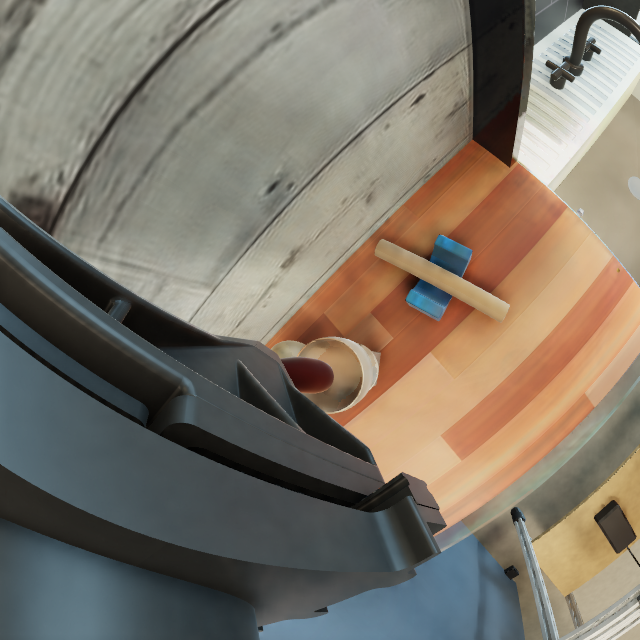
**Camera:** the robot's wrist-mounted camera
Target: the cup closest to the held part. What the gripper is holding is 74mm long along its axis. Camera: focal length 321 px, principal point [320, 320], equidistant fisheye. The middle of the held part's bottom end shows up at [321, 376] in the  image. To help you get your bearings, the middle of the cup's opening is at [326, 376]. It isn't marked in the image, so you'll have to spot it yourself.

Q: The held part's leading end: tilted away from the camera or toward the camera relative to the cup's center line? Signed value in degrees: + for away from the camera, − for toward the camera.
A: -5
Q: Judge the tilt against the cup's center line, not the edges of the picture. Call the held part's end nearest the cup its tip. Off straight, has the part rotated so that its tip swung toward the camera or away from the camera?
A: Toward the camera
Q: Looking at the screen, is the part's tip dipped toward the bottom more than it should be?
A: Yes
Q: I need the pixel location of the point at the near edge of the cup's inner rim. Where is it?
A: [360, 367]
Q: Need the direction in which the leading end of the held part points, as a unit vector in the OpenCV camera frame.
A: [0.49, 0.20, 0.85]
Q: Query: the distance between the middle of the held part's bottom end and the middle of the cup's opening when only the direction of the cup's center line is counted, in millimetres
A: 13.7
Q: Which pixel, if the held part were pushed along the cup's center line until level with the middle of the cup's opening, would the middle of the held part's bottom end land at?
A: [329, 374]
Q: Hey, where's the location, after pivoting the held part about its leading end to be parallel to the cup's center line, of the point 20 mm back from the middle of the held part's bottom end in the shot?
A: [306, 380]
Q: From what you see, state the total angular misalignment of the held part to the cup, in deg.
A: 11
